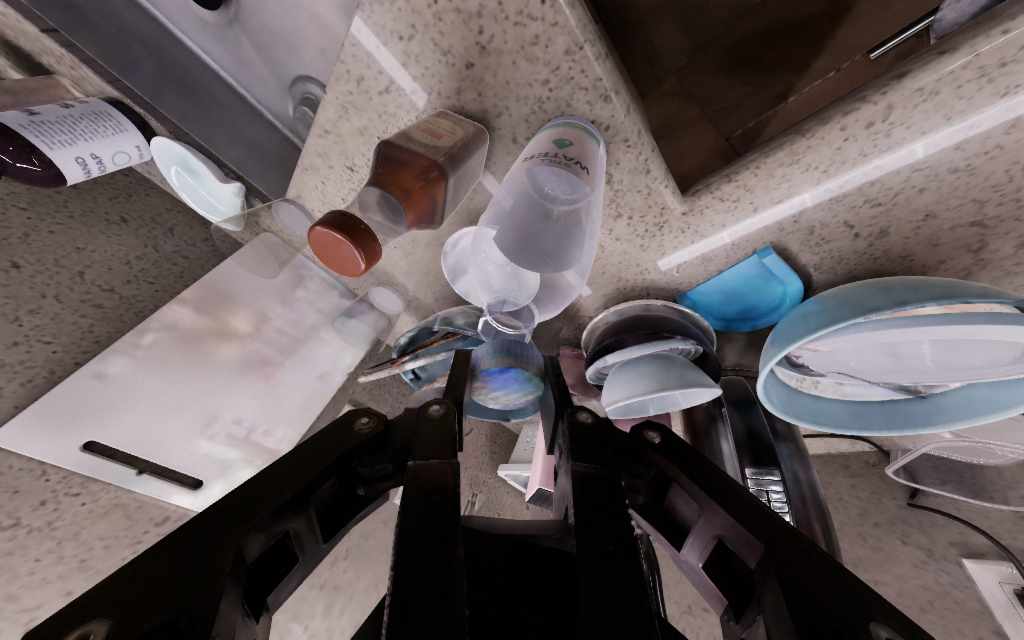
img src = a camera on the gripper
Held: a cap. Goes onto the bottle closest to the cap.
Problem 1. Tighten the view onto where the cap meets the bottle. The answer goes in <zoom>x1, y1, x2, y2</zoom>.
<zoom>440, 290, 570, 420</zoom>
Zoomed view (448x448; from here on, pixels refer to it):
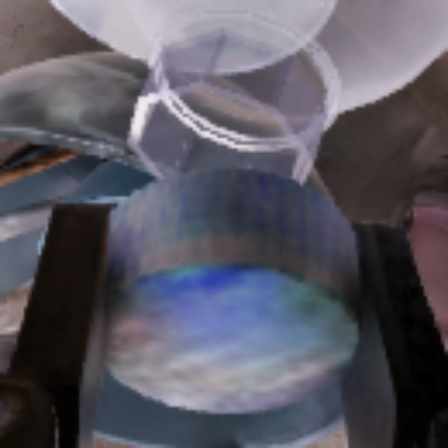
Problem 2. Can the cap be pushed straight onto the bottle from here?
Not yet. Tilt the cap's back end 13 deg left and 5 deg away from the camera, pivoting on its leading end. Move the cap 5.6 mm left and 2.9 mm away from the camera. Then slide it straight on.
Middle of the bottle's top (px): [218, 151]
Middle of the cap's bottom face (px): [228, 252]
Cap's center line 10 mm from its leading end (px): [226, 317]
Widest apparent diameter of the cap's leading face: 258 px
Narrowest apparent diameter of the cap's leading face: 158 px
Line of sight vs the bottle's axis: 51 deg
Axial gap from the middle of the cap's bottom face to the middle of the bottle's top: 17.4 mm
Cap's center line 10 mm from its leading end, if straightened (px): [207, 317]
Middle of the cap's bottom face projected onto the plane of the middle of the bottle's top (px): [260, 152]
